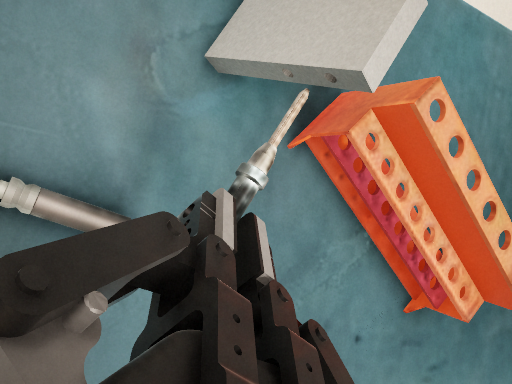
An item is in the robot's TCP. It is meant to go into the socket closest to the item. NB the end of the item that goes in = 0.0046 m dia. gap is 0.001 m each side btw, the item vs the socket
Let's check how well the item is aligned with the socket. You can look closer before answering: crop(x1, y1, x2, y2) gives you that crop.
crop(260, 40, 360, 140)
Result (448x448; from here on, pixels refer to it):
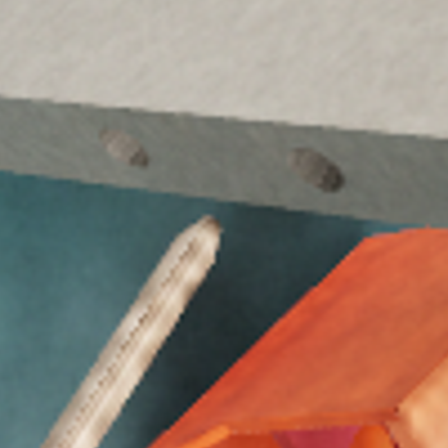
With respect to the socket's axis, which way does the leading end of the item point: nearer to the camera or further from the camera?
Further
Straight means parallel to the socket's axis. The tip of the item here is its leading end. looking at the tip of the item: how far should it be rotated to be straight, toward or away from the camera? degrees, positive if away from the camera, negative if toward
-7°
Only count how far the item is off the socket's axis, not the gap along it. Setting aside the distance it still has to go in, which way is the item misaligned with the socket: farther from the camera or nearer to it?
Farther
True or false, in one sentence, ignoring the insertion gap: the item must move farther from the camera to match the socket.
False, it must not move farther from the camera.
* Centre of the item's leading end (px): [211, 223]
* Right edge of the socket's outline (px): [343, 187]
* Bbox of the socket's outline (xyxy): [287, 147, 344, 191]
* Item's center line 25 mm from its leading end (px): [93, 408]
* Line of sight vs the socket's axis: 62 degrees
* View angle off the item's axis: 58 degrees
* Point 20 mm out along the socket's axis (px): [216, 325]
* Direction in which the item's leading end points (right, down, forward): [0.51, -0.81, 0.30]
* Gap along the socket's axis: 9 mm
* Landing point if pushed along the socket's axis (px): [257, 152]
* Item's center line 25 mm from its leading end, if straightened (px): [86, 417]
